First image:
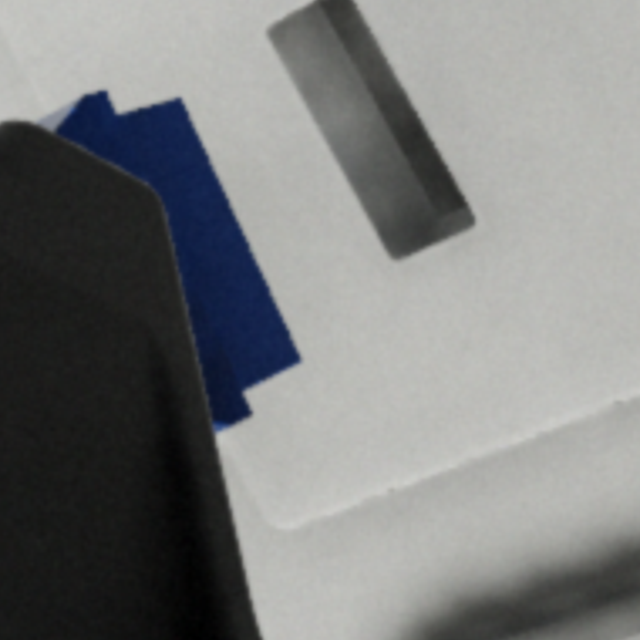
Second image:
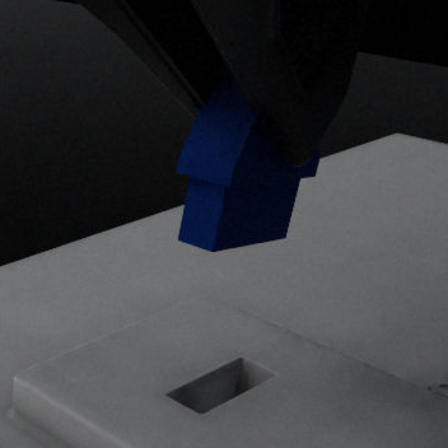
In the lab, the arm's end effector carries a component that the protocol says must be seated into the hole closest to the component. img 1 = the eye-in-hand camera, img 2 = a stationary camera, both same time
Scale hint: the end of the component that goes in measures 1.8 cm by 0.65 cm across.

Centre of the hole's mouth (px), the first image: (368,123)
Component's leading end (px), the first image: (202,246)
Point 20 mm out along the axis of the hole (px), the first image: (256,207)
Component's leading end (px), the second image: (232,239)
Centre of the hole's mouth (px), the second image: (222,383)
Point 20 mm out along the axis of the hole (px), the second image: (241,271)
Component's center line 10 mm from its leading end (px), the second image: (247,171)
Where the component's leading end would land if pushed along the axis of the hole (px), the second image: (211,378)
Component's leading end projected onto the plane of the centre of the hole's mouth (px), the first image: (345,139)
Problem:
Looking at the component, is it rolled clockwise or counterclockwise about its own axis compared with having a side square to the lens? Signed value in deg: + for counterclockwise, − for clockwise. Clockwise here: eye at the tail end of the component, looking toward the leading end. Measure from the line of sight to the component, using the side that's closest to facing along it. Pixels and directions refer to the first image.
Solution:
4
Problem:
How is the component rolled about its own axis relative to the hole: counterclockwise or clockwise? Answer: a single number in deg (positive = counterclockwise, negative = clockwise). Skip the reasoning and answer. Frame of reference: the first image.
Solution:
0
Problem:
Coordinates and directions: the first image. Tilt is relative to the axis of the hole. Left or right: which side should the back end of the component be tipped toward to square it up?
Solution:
Right
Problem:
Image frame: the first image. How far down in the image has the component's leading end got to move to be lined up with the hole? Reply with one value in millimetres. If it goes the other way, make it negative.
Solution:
-1
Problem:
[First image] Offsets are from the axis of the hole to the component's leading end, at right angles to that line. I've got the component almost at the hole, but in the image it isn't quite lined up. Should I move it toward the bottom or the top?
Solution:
top
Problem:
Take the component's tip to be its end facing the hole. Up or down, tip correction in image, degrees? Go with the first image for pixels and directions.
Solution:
Up 6°
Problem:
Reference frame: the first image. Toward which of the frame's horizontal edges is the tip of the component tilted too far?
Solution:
Toward the bottom edge
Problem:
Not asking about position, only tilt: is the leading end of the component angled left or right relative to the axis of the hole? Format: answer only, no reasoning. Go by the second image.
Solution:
Left
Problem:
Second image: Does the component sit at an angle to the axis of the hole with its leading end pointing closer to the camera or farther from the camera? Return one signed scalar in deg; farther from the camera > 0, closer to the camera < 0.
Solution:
-8
